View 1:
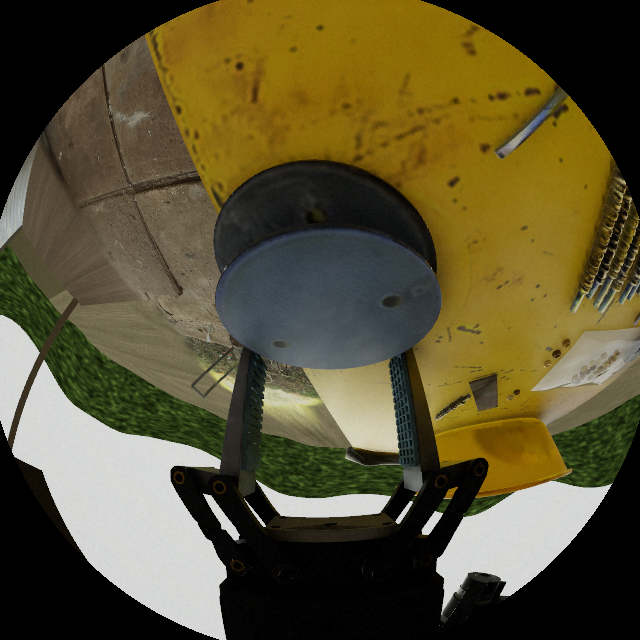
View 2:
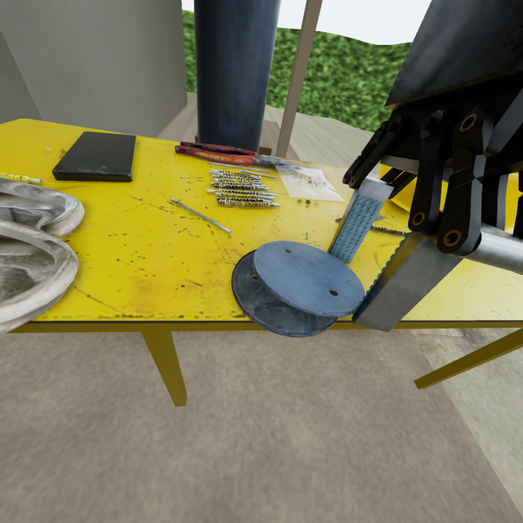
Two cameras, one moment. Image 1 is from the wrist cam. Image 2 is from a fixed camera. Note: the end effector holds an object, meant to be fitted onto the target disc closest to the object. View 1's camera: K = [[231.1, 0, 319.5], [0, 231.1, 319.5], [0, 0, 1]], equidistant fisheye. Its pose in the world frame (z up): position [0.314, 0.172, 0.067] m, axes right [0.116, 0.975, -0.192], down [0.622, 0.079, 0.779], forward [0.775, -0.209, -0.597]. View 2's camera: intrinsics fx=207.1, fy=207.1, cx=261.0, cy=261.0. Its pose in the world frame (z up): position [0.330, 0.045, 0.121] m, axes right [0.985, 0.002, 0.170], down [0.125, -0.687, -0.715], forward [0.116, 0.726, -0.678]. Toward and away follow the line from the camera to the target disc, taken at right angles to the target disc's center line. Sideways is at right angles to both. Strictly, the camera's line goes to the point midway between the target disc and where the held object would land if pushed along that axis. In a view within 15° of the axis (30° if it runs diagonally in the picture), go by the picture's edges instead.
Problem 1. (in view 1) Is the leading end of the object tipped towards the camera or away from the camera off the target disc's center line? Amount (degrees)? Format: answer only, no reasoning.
1 degree towards
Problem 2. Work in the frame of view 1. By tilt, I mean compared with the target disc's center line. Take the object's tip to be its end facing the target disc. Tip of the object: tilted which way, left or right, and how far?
10° to the left
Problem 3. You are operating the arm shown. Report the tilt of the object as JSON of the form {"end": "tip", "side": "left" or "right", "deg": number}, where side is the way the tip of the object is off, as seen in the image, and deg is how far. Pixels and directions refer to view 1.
{"end": "tip", "side": "left", "deg": 10}
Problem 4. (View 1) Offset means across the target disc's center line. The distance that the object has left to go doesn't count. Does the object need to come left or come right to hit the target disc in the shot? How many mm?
Left, 8.1 mm
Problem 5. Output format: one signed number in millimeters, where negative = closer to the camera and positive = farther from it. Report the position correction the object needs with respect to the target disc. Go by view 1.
-11.9
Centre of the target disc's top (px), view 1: (317, 278)
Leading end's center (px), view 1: (328, 321)
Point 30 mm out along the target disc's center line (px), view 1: (297, 345)
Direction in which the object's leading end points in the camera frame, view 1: [0.02, -0.82, 0.57]
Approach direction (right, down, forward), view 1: [0.19, -0.78, 0.60]
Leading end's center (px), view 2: (307, 272)
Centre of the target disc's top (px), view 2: (287, 282)
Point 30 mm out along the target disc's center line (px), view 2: (299, 254)
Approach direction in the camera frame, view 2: [-0.17, 0.72, 0.68]
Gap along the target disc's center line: 9.5 mm
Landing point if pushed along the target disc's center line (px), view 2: (303, 280)
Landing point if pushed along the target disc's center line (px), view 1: (332, 303)
